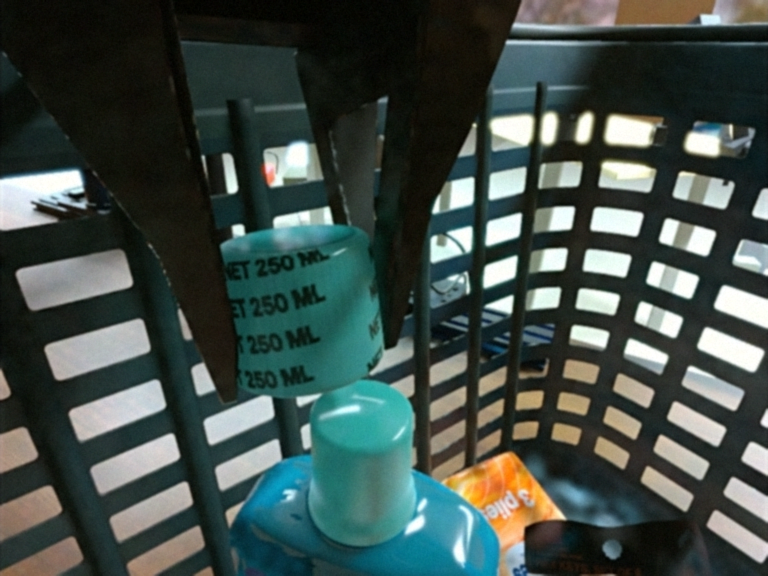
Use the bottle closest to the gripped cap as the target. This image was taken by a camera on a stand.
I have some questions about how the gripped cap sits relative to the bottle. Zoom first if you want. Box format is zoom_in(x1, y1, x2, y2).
zoom_in(130, 140, 490, 500)
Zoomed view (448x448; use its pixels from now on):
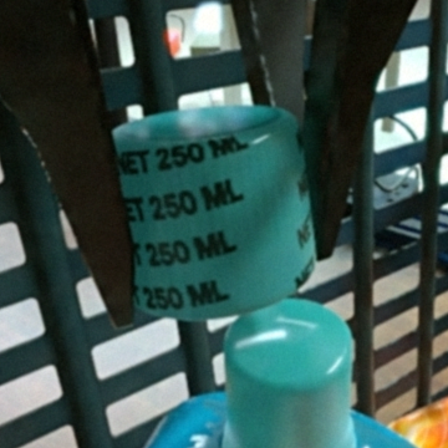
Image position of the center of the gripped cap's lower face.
x=223, y=276
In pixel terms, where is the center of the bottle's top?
x=288, y=336
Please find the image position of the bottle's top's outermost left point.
x=222, y=341
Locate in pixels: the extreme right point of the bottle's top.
x=351, y=331
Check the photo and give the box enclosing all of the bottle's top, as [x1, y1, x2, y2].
[223, 295, 352, 385]
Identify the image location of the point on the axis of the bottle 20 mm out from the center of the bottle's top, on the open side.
x=286, y=247
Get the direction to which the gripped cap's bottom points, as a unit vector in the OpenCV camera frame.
[0.07, 0.95, 0.31]
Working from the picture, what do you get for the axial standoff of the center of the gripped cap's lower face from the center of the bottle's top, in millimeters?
13.1 mm
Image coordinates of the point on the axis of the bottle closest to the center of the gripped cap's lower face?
x=287, y=279
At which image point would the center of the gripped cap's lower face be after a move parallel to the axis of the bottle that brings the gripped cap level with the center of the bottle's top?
x=227, y=333
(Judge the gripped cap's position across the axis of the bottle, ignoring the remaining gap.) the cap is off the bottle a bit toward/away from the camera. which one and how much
away, 2.1 mm
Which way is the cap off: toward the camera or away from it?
Away from the camera, 2.1 mm.
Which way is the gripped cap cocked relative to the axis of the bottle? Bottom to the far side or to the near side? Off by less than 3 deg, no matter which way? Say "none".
near side
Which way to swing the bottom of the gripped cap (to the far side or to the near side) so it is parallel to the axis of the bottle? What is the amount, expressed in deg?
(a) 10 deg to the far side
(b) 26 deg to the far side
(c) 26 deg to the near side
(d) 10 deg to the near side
a
